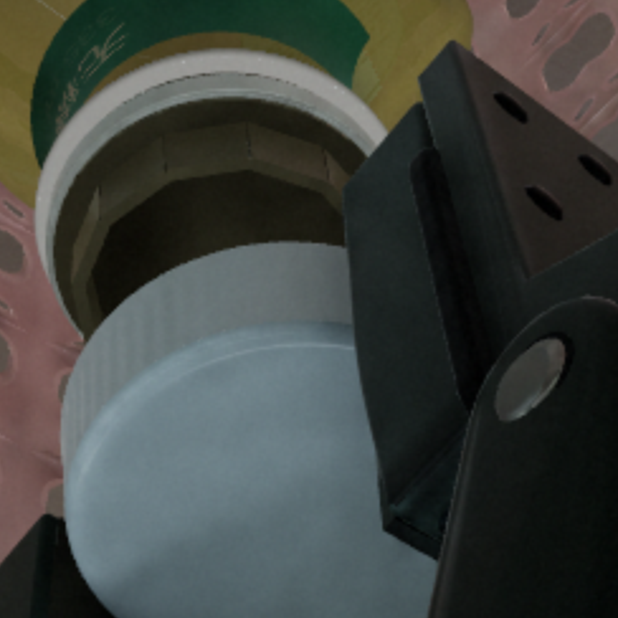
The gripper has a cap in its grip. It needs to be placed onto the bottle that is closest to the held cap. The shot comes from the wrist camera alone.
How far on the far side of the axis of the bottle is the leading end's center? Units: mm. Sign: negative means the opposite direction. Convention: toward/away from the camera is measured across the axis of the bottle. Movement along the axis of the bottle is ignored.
-4.9
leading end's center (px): (279, 425)
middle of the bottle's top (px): (232, 298)
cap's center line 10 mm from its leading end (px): (289, 495)
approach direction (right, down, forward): [-0.12, -0.55, 0.83]
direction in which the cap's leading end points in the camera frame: [-0.11, -0.55, 0.83]
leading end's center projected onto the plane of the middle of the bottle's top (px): (255, 255)
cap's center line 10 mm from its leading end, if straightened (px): (289, 495)
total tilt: 0.4 deg
